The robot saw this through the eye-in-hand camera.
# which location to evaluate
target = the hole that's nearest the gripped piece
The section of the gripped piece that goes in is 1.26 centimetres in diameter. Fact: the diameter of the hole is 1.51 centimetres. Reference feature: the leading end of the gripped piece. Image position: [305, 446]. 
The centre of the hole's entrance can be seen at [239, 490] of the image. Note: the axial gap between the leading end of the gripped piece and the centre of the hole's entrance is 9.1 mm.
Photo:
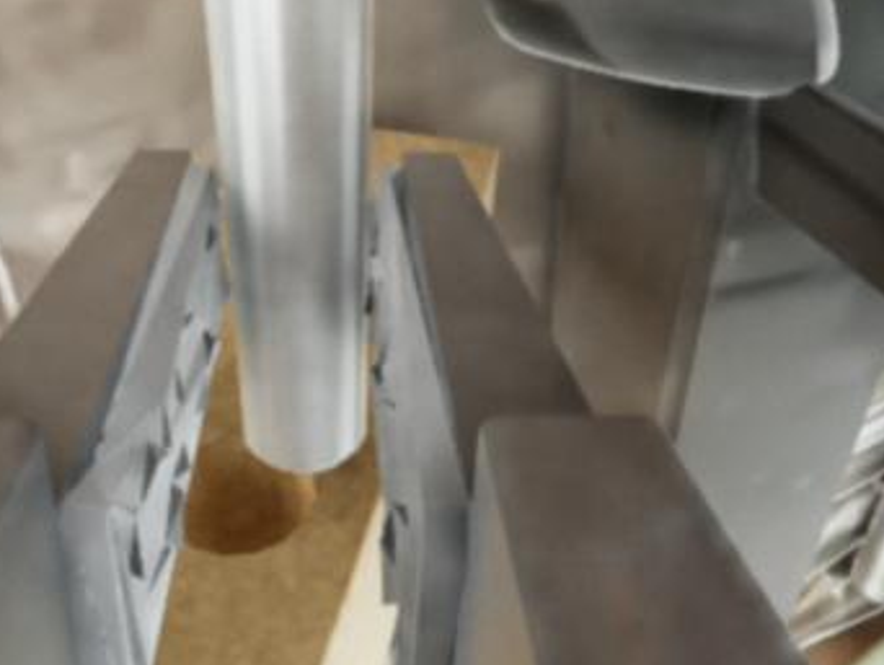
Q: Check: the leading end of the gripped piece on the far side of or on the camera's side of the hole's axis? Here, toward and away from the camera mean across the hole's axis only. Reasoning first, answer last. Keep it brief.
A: Leading end at [305, 446], hole at [239, 490]
Gap along the axis ≈ 9.1 mm
Pushed straight in, it lands at [306, 512]
Its miss has a component of 26.6 px towards the camera
Scale that way ≈ 8.03 px/mm
Offset = 26.6 / 8.03 = 3.3 mm
Answer: camera's side
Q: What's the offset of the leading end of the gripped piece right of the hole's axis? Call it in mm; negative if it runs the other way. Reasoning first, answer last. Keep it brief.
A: Leading end at [305, 446], hole at [239, 490]
Gap along the axis ≈ 9.1 mm
Pushed straight in, it lands at [306, 512]
Its miss has a component of 66.4 px right
Scale that way ≈ 10.1 px/mm
Offset = 66.4 / 10.1 = 6.6 mm
Answer: 6.6
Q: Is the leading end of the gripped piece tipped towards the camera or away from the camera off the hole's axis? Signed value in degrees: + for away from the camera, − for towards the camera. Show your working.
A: If it were straight, the gripped piece would be seen about 43° from end-on
It's seen about 57° from end-on
Its tail end leans 57 - 43 = 14° away from the camera, so its leading end points towards the camera
Answer: -14
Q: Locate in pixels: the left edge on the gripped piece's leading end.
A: [245, 451]
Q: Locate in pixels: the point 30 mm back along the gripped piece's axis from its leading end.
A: [294, 130]
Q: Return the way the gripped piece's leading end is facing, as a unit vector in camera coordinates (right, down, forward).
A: [0.01, 0.95, 0.32]
